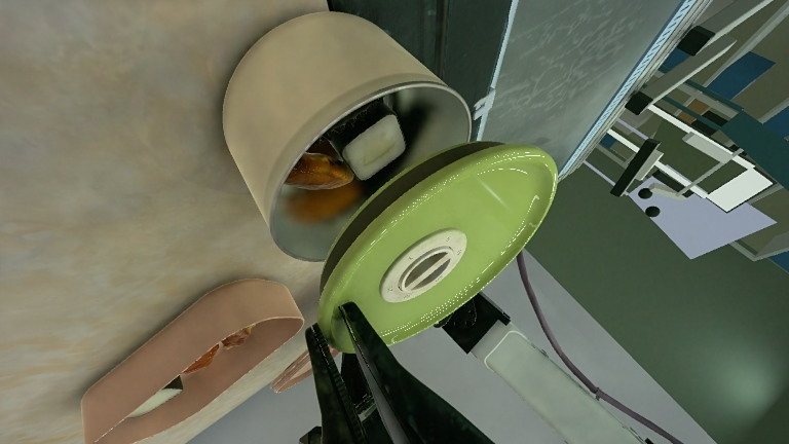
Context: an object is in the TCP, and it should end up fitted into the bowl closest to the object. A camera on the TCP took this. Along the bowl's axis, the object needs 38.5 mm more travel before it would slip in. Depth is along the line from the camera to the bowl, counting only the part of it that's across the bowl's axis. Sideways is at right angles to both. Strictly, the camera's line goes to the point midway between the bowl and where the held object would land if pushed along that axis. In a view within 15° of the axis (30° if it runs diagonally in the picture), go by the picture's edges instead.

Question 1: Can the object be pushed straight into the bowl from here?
No. Tilt the object's rear end 10.4° farther from the camera, pivoting on its leading end. Shift the object 1.3 mm left. Then guide it straight in.

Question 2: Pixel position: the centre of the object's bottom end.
(430, 244)

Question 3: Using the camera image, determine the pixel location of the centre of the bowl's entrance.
(382, 190)

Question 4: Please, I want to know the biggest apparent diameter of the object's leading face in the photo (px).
241

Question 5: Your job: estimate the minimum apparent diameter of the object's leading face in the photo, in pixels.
114

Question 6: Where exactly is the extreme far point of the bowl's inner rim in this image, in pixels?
(408, 221)

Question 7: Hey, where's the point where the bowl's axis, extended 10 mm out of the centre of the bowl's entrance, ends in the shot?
(393, 203)

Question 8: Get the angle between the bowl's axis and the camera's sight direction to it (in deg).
59.7

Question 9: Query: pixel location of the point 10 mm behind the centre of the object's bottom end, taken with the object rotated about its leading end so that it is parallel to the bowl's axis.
(443, 261)

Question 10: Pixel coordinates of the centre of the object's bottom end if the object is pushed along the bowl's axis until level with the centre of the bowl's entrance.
(384, 189)

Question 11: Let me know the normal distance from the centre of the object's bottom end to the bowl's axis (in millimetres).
1.3

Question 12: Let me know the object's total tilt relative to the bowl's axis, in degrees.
10.4
